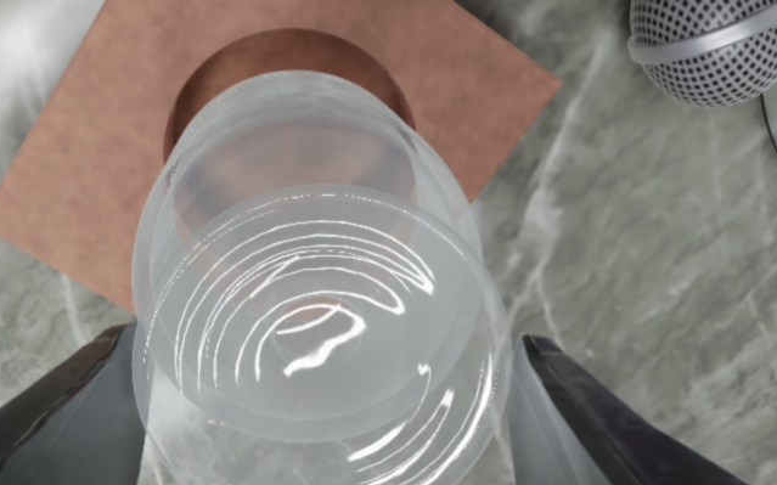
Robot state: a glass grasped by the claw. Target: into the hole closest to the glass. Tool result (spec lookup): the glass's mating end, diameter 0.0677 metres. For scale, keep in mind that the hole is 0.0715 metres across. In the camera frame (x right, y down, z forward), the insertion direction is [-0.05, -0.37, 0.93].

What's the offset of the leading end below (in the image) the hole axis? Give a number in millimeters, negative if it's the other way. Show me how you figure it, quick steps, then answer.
Leading end at [295, 203], hole at [291, 159]
Gap along the axis ≈ 24.9 mm
Pushed straight in, it lands at [293, 178]
Its miss has a component of 18.9 px toward the bottom of the picture
Scale that way ≈ 3.47 px/mm
Offset = 18.9 / 3.47 = 5.4 mm
So: 5.4

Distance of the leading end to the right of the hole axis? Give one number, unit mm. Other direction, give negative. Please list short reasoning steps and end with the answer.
Leading end at [295, 203], hole at [291, 159]
Gap along the axis ≈ 24.9 mm
Pushed straight in, it lands at [293, 178]
Its miss has a component of 1.4 px to the right
Scale that way ≈ 3.55 px/mm
Offset = 1.4 / 3.55 = 0.4 mm
So: 0.4

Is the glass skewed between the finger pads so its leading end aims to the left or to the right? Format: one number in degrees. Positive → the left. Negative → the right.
5

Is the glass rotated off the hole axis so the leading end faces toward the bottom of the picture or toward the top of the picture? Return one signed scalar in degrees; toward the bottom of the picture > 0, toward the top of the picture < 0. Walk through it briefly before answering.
Leading end at [295, 203]
50 mm back along its center line: [304, 255]
If it were straight, that would be at [303, 271]
The difference has a component of 15.5 px toward the top of the picture
At about 4.51 px/mm, that's 15.5 / 4.51 = 3.4 mm
Its tail end leans asin(3.4 / 50) = 4° that way, so its leading end points toward the bottom of the picture
So: 4

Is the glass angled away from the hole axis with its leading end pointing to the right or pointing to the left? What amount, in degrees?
0 deg

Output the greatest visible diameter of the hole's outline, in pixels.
255

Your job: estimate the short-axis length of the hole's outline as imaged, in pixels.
249

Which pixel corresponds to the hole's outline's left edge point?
[163, 161]

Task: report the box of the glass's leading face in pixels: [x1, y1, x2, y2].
[164, 69, 425, 326]

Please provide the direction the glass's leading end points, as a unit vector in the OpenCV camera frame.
[-0.05, -0.30, 0.95]

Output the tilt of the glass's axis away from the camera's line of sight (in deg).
13
